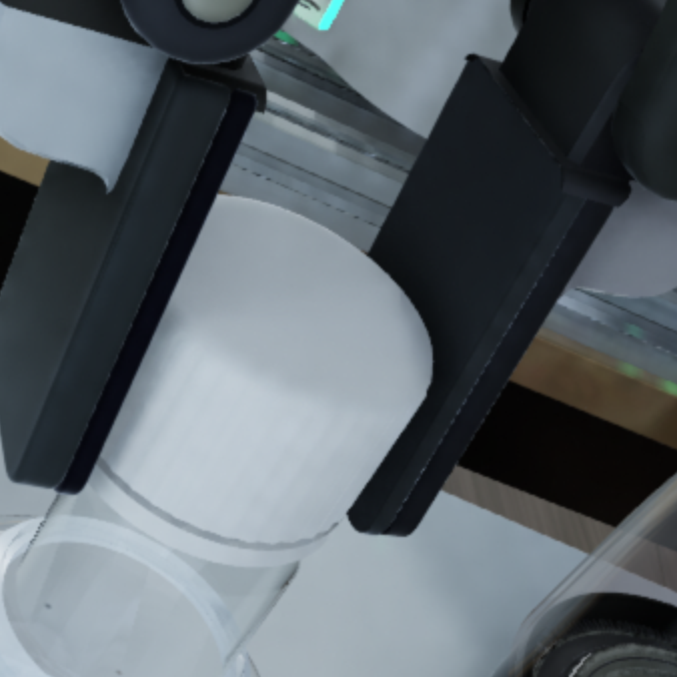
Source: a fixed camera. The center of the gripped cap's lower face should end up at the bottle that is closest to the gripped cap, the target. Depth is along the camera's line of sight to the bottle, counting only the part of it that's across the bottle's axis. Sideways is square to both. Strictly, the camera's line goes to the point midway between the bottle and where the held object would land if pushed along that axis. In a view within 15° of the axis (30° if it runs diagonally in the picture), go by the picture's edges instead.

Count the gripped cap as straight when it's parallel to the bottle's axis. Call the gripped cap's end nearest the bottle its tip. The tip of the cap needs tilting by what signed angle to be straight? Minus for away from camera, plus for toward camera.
+5°
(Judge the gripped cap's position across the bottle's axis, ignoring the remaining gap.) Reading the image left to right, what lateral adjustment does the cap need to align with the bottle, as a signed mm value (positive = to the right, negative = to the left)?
+2.0 mm
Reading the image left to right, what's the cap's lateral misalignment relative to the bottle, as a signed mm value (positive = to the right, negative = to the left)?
-2.0 mm
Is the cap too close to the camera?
No.
